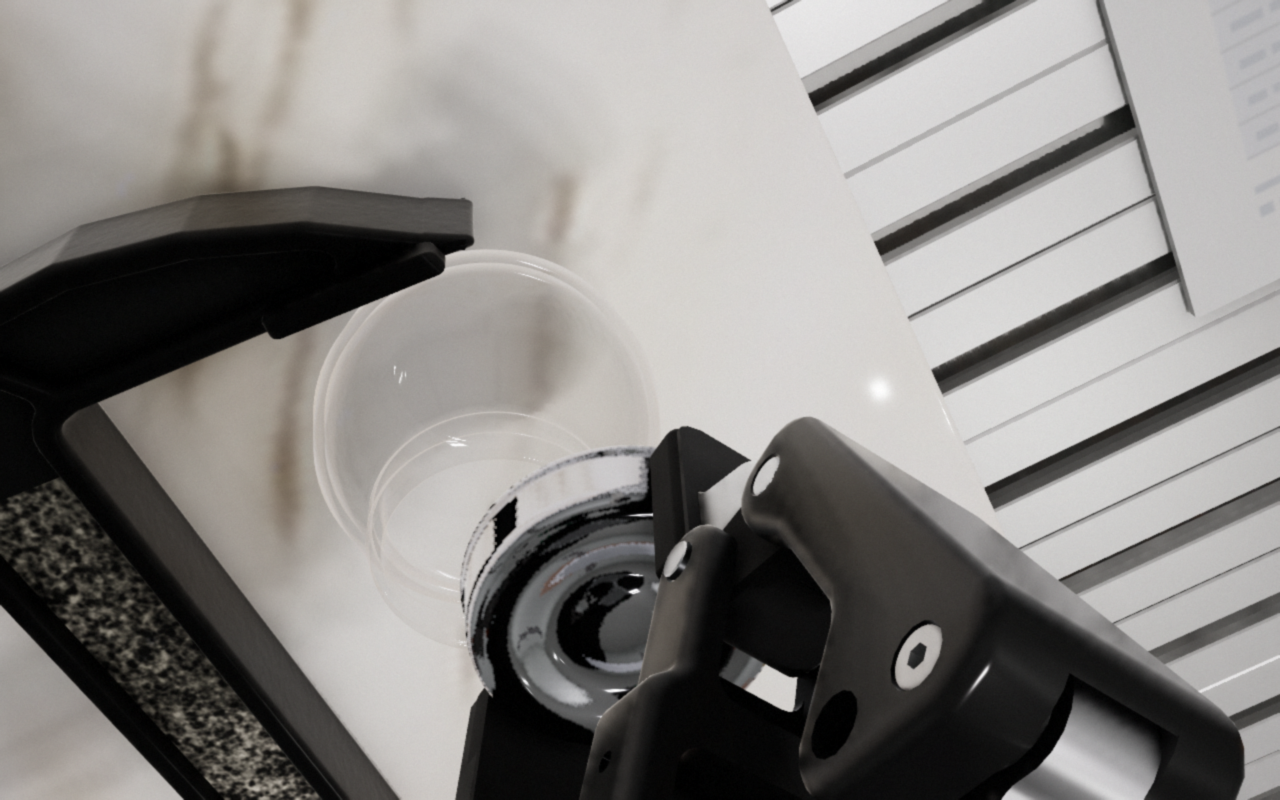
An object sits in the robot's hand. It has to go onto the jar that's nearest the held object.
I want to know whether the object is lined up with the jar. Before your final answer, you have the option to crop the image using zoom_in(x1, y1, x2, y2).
zoom_in(240, 0, 1030, 790)
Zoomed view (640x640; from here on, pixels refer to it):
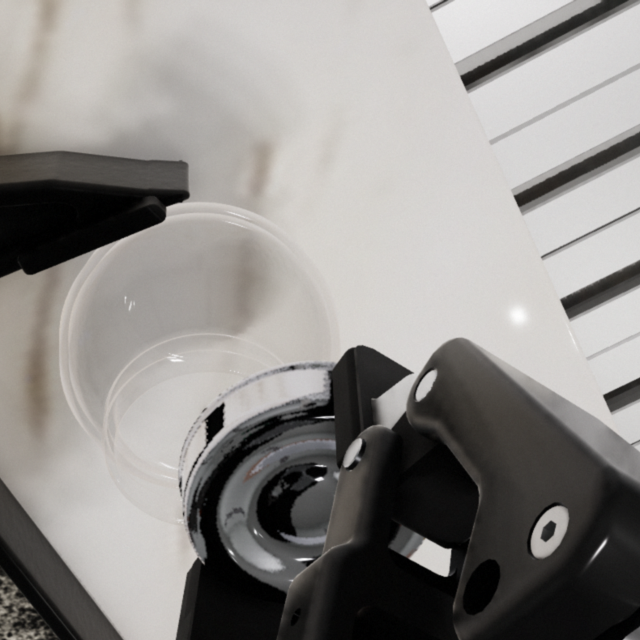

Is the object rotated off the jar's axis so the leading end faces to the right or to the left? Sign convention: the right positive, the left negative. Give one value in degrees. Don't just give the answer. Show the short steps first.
Leading end at (305, 468)
10 mm back along its center line: (312, 498)
If it were straight, that would be at (311, 498)
The difference has a component of 0.6 px to the right
At about 5.0 px/mm, that's 0.6 / 5.0 = 0.1 mm
Its rear end leans asin(0.1 / 10) = 1° that way, so its leading end points to the left
Final answer: -1

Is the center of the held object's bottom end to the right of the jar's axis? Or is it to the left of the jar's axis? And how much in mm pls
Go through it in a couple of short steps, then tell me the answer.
Leading end at (305, 468), jar at (207, 451)
Gap along the axis ≈ 26.0 mm
Pushed straight on, it lands at (293, 399)
Its miss has a component of 91.2 px to the right
Scale that way ≈ 4.31 px/mm
Offset = 91.2 / 4.31 = 21.2 mm
Final answer: 21.2 mm right

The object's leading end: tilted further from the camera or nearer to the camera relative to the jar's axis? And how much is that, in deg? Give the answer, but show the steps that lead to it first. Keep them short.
If it were straight, the object would be seen about 38° from end-on
It's seen about 38° from end-on
Its rear end leans 38 - 38 = 0°
Final answer: 0 deg

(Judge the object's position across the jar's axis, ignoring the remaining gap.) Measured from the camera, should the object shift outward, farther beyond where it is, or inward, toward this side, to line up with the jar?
Outward

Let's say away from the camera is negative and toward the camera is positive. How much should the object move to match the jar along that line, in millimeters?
-11.8 mm

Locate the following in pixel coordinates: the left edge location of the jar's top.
(104, 464)

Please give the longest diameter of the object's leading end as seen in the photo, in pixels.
253

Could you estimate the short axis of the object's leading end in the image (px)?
202

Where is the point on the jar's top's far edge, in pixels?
(218, 529)

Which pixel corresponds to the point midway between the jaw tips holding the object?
(312, 472)

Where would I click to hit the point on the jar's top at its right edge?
(308, 439)

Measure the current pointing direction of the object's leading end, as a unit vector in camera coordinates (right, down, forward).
[-0.14, -0.48, 0.87]
